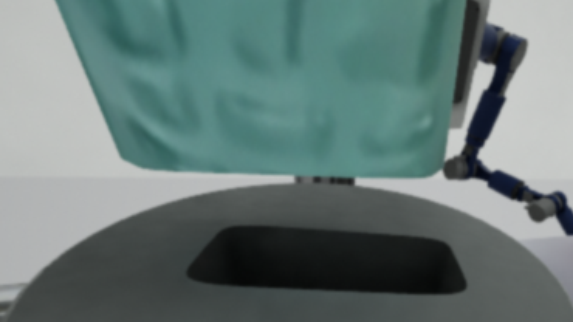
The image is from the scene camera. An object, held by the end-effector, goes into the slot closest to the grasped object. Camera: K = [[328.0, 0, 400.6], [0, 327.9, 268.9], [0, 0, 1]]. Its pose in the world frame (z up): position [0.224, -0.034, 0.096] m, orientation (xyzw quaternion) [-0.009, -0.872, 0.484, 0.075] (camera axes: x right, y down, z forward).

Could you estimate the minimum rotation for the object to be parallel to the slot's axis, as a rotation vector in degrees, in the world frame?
[2, -4, 0]
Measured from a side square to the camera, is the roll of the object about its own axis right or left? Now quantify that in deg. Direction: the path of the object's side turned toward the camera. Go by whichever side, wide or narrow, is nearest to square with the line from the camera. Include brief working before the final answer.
Across its leading end, its midline runs from [153, 150] to [435, 161]
Square to the camera, that would run from [139, 159] to [429, 154]
So it's rolled about 12° left
=> 12 degrees left
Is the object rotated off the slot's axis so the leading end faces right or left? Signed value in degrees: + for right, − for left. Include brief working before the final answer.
Leading end at [300, 156]
20 mm back along its center line: [287, 44]
If it were straight, that would be at [296, 45]
The difference has a component of 8.3 px left
At about 5.81 px/mm, that's 8.3 / 5.81 = 1.4 mm
Its tail end leans asin(1.4 / 20) = 4° that way, so its leading end points right
=> 4
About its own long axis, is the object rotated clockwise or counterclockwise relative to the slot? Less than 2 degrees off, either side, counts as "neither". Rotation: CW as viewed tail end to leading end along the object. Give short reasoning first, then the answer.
Across its leading end, its midline runs from [153, 150] to [435, 161]
Matched to the slot, that would run from [152, 151] to [435, 161]
So it's rolled about 1° clockwise
=> neither
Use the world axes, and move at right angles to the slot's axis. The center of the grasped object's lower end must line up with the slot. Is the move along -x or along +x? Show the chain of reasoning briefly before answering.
Move right ≈ 8.3 mm, along [-0.99, -0.12, 0.00]
Move to the far side ≈ -5.4 mm, along [0.12, -0.99, 0.00]
x: 8.3 × -0.99 + -5.4 × 0.12 = -8.9 mm
=> -x
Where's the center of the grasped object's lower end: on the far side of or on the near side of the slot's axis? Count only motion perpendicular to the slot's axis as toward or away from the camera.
far side
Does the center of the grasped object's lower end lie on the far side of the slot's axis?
yes
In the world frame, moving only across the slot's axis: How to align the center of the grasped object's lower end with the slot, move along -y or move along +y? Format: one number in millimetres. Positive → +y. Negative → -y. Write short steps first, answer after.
Move right ≈ 8.3 mm, along [-0.99, -0.12, 0.00]
Move to the far side ≈ -5.4 mm, along [0.12, -0.99, 0.00]
y: 8.3 × -0.12 + -5.4 × -0.99 = 4.4 mm
=> 4.4
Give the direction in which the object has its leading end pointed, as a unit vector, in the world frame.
[-0.07, -0.04, -1.00]
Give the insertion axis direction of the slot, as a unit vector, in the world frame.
[0.00, 0.00, -1.00]
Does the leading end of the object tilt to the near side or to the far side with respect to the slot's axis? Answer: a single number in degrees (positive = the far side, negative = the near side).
2
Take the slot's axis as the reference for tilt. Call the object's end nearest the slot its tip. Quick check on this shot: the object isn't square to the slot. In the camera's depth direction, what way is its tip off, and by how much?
Away from the camera, 2°
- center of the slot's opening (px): [338, 256]
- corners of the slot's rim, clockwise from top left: [226, 222], [446, 238], [473, 297], [173, 283]
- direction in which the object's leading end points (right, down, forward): [-0.06, 0.82, 0.56]
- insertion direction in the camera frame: [-0.12, 0.85, 0.52]
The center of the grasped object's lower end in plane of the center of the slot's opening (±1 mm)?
no
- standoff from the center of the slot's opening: 21.7 mm
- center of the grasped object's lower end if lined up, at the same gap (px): [340, 166]
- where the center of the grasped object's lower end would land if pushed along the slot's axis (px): [303, 245]
